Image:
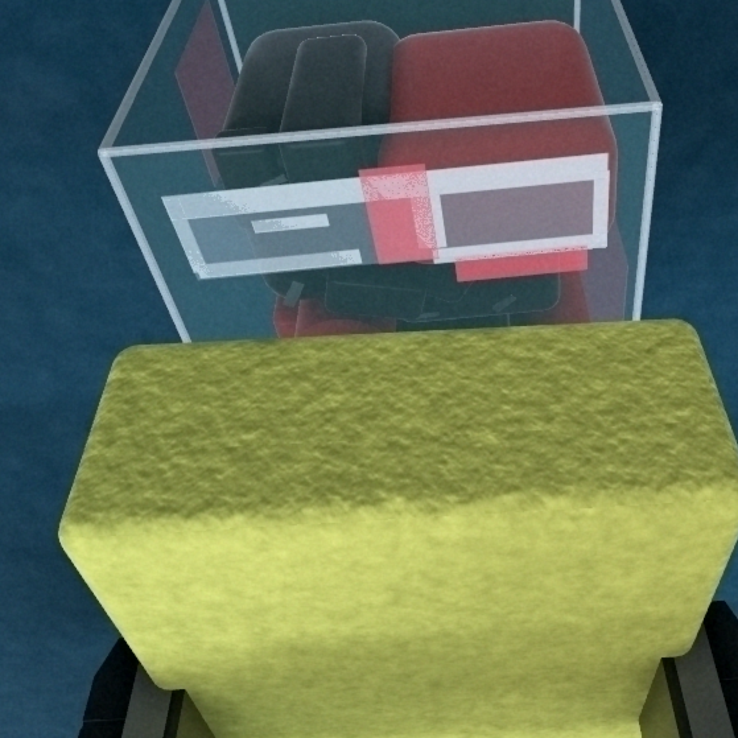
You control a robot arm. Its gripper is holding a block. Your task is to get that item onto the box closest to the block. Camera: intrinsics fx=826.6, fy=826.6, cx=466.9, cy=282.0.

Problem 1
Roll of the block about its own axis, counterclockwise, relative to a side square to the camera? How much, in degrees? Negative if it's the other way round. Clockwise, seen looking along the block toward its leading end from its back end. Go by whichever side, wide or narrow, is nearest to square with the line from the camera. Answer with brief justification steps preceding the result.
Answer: Across its leading end, its midline runs from (207, 545) to (638, 520)
Square to the camera, that would run from (206, 542) to (637, 523)
So it's rolled about 2° counterclockwise
Answer: 2
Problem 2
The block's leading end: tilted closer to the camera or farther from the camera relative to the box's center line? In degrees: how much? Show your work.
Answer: Leading end at (425, 532)
20 mm back along its center line: (428, 659)
If it were straight, that would be at (426, 659)
The difference has a component of 0.1 px farther from the camera
At about 2.91 px/mm, that's 0.1 / 2.91 = 0.0 mm
Its back end leans asin(0.0 / 20) = 0° that way
Answer: 0 degrees
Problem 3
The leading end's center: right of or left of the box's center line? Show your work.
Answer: Leading end at (425, 532), box at (418, 372)
Gap along the axis ≈ 29.3 mm
Pushed straight on, it lands at (424, 390)
Its miss has a component of 5.4 px right
Scale that way ≈ 5.43 px/mm
Offset = 5.4 / 5.43 = 1.0 mm
Answer: right
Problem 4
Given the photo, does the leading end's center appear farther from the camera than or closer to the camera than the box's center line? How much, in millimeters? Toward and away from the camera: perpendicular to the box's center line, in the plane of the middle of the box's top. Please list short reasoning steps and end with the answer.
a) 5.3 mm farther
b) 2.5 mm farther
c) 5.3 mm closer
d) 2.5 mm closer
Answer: Leading end at (425, 532), box at (418, 372)
Gap along the axis ≈ 29.3 mm
Pushed straight on, it lands at (424, 390)
Its miss has a component of 18.5 px farther from the camera
Scale that way ≈ 3.51 px/mm
Offset = 18.5 / 3.51 = 5.3 mm
Answer: a
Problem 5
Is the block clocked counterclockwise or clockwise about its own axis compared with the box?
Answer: clockwise
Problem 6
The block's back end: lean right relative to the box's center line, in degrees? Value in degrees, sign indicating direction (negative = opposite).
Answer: 1
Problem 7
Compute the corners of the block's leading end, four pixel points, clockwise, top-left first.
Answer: (116, 337), (692, 309), (606, 646), (261, 669)
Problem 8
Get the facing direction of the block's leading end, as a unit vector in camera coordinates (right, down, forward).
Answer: [-0.06, -0.69, 0.73]
